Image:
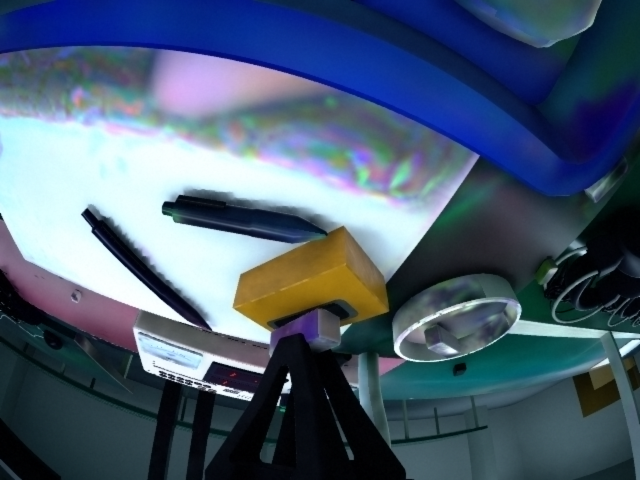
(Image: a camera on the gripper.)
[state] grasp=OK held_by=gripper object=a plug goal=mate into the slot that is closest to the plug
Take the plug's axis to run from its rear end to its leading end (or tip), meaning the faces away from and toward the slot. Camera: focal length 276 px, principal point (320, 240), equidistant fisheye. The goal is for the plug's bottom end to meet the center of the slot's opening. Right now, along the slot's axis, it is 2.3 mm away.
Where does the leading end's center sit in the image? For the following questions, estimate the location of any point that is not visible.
(303, 323)
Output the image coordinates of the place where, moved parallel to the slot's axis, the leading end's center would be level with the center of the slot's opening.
(303, 319)
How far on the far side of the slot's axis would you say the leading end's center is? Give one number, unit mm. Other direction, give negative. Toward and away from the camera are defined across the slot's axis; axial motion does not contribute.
-0.5
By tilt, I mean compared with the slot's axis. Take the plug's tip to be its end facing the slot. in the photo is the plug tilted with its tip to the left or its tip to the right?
left
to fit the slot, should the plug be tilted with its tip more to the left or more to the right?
right
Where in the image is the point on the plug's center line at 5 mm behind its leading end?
(303, 332)
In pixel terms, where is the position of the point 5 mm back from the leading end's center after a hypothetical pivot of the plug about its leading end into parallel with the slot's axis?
(302, 331)
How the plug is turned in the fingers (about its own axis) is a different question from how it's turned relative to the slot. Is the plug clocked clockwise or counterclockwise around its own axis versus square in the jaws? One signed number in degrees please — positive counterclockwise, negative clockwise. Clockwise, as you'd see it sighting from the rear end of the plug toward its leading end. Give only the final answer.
7
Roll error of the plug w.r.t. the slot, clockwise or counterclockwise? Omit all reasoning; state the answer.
counterclockwise
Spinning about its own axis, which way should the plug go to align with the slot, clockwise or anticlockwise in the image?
It should go clockwise.
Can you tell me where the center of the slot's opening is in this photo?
(310, 320)
